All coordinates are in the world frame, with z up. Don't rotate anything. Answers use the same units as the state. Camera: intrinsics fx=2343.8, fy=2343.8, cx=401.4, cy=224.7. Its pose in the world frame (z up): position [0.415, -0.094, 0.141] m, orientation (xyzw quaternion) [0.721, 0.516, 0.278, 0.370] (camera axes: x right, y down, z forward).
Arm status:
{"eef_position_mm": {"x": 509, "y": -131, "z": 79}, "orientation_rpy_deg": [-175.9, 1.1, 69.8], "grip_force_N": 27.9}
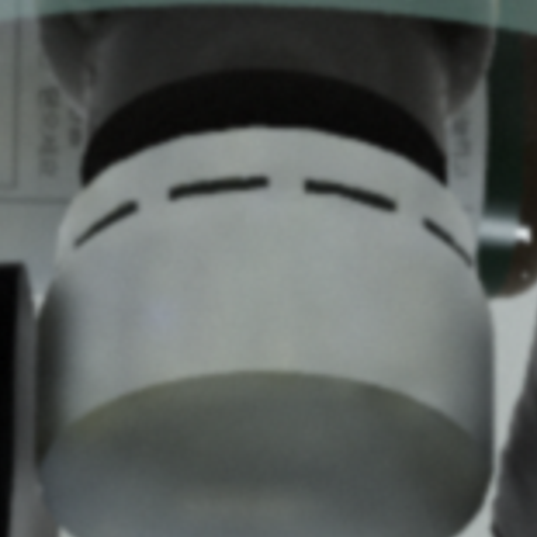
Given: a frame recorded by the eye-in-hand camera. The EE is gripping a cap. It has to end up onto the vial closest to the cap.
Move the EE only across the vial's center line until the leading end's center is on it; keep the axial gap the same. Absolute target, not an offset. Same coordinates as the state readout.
{"x": 507, "y": -131, "z": 79}
